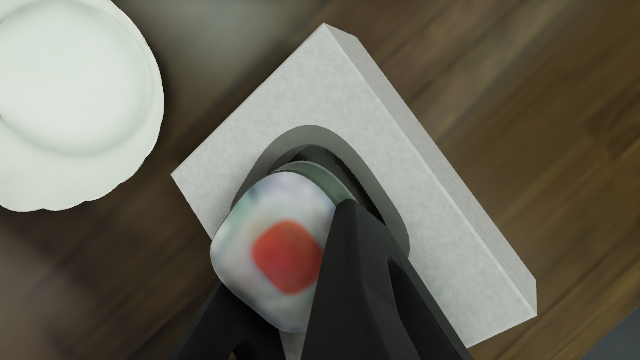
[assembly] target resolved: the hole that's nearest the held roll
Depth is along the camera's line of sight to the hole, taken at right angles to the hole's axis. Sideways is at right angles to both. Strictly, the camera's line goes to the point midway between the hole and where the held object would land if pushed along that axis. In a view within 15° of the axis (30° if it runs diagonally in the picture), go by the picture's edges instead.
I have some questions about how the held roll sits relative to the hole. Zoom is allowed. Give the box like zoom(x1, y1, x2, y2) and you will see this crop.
zoom(130, 40, 450, 360)
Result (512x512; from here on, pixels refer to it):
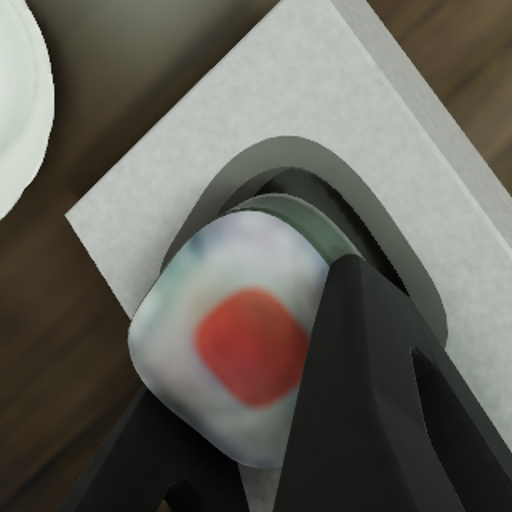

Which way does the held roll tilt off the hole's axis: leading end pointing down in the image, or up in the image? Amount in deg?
up, 8 degrees

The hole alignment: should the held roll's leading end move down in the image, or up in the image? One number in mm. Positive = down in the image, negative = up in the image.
-1.8

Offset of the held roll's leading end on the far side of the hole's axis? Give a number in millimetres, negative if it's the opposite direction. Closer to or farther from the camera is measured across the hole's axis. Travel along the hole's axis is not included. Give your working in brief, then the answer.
Leading end at [282, 315], hole at [289, 298]
Gap along the axis ≈ 5.7 mm
Pushed straight in, it lands at [298, 306]
Its miss has a component of 4.7 px towards the camera
Scale that way ≈ 5.46 px/mm
Offset = 4.7 / 5.46 = 0.9 mm
Answer: -0.9

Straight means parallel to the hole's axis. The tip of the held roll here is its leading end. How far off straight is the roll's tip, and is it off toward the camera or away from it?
6°, away from the camera

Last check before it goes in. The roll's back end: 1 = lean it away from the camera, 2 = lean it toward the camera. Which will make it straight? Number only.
1

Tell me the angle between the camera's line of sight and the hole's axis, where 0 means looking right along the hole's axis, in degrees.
30 degrees

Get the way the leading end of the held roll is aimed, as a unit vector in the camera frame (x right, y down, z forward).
[0.27, -0.21, 0.94]

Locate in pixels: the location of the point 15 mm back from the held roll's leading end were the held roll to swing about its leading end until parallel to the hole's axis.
[231, 343]
